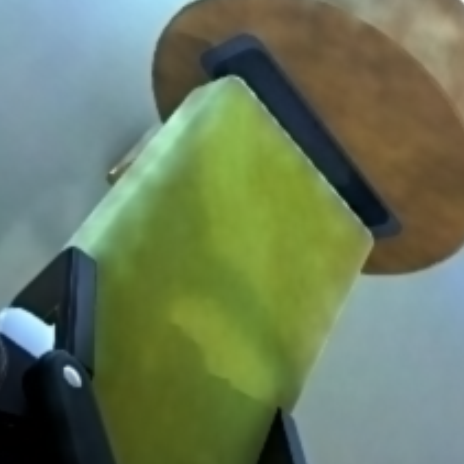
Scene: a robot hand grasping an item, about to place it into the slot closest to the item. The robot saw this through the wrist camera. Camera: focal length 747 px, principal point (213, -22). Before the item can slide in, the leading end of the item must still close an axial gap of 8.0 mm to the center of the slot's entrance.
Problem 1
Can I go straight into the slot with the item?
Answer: No. Tilt the item's back end 4.9° toward the viewer, pivoting on its leading end. Then slide it straight in.
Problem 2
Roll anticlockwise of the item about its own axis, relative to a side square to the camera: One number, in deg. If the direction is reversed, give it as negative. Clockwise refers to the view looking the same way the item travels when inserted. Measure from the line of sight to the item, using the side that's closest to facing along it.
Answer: -27.2
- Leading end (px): (286, 160)
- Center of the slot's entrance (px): (299, 143)
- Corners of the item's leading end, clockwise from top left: (197, 86), (239, 69), (378, 235), (328, 241)
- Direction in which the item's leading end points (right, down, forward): [0.52, -0.55, 0.65]
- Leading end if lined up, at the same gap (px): (287, 161)
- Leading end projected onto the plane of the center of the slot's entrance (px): (298, 142)
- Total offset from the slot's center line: 0.4 mm
